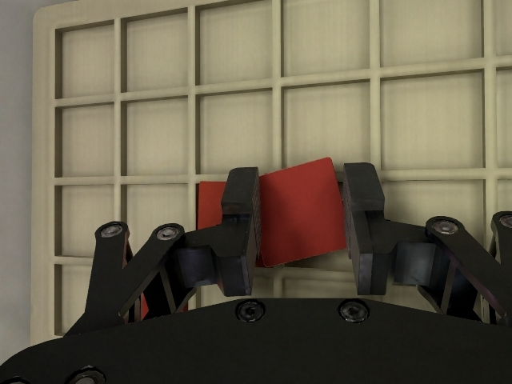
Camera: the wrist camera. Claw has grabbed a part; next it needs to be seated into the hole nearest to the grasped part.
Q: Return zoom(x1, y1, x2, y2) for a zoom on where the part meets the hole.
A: zoom(200, 110, 400, 310)
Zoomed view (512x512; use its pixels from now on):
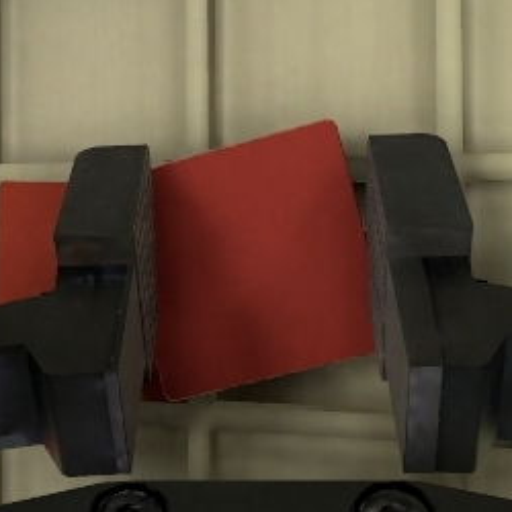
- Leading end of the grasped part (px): (249, 258)
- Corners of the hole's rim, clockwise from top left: (207, 182), (438, 178), (440, 418), (208, 406)
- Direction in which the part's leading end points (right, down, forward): [0.11, -0.12, 0.99]
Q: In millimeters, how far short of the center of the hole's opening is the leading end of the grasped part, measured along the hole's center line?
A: Unclear when looking along the axis: about 0 to 10 mm. A look from the side would settle it.
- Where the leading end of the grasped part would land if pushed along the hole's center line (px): (261, 256)
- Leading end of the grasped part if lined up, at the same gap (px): (310, 300)
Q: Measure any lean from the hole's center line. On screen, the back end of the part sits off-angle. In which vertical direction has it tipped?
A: Down
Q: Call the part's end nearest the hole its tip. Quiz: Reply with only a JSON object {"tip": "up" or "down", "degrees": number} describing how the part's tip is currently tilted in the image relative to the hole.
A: {"tip": "up", "degrees": 7}
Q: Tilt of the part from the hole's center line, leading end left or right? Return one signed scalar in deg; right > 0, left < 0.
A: -12
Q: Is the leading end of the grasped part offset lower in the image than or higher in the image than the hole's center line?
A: Higher
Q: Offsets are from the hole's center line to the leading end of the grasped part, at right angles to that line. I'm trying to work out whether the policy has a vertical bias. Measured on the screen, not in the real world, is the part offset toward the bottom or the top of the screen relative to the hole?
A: Top
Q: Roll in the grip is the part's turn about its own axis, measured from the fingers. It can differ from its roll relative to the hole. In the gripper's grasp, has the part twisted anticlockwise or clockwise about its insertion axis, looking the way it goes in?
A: Anticlockwise
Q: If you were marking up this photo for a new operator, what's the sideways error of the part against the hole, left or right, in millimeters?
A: Left, 6.8 mm
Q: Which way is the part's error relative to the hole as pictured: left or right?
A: Left
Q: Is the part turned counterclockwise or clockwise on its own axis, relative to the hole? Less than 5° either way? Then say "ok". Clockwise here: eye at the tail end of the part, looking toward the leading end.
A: Counterclockwise
